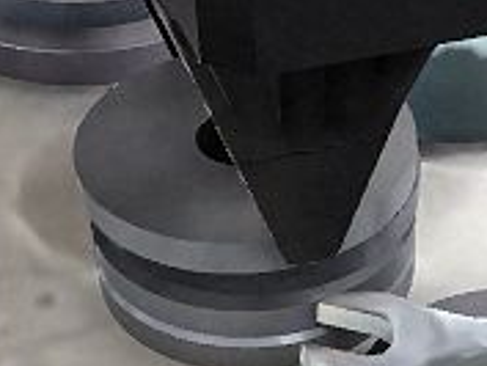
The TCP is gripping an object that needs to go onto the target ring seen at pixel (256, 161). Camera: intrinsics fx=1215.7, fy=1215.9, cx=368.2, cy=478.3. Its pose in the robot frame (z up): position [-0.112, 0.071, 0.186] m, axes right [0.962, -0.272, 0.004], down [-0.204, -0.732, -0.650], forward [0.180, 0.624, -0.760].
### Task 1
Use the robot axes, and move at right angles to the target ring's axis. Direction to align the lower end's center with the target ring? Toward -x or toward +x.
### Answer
+x
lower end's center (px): [248, 165]
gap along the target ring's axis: 3 mm
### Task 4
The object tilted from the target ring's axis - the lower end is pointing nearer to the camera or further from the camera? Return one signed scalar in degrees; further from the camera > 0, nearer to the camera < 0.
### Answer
0
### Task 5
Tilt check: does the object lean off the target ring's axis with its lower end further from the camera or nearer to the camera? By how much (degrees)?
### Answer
0°
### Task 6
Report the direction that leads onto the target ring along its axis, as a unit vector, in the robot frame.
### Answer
[0.00, 0.00, -1.00]
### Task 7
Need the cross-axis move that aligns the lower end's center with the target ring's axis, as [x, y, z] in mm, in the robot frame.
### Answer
[2.9, 5.6, 0.0]
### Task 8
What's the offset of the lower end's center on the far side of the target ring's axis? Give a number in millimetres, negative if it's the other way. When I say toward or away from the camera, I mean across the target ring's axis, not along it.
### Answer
-6
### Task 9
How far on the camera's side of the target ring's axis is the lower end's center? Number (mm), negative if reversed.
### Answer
+6
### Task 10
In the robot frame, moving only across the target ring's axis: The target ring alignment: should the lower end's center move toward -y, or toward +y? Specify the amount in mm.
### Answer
+y, 6 mm
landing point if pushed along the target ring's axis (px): [249, 177]
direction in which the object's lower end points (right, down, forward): [0.01, 0.65, 0.76]
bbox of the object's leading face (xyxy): [79, 75, 415, 273]
